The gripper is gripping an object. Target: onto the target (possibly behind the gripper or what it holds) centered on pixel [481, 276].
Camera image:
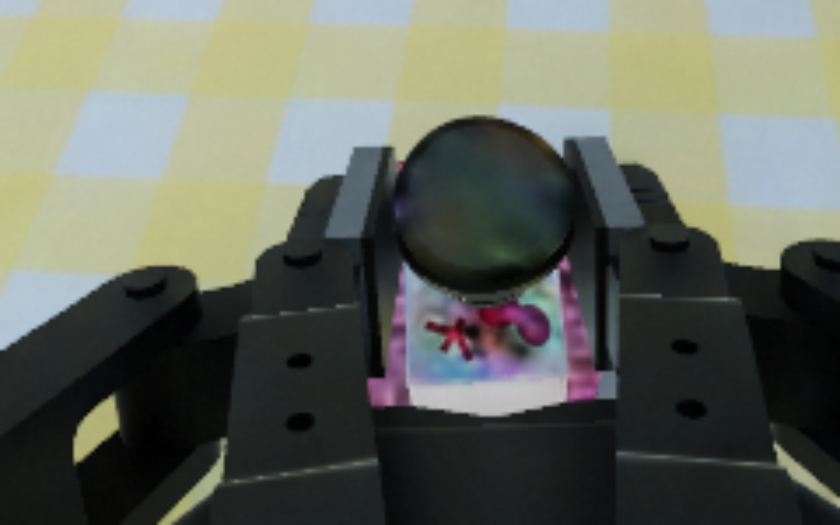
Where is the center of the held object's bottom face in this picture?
[481, 252]
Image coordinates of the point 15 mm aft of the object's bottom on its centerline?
[480, 223]
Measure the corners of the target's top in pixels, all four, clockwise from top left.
[404, 190], [547, 182], [571, 376], [405, 384]
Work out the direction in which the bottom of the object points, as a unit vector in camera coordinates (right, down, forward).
[0.05, 0.48, 0.88]
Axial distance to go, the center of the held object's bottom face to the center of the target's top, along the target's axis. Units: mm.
12.2 mm
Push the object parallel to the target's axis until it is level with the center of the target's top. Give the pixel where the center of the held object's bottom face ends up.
[482, 284]
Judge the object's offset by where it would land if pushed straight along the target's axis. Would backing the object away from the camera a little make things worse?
No
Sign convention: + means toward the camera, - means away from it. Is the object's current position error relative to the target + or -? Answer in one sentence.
The error is +.
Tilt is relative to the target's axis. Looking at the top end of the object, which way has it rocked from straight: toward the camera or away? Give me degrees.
Toward the camera, 11°
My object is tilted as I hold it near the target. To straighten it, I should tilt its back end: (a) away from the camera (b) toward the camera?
a
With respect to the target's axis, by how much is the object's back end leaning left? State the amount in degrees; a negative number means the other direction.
0
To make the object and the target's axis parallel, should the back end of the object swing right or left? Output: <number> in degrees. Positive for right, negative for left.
0
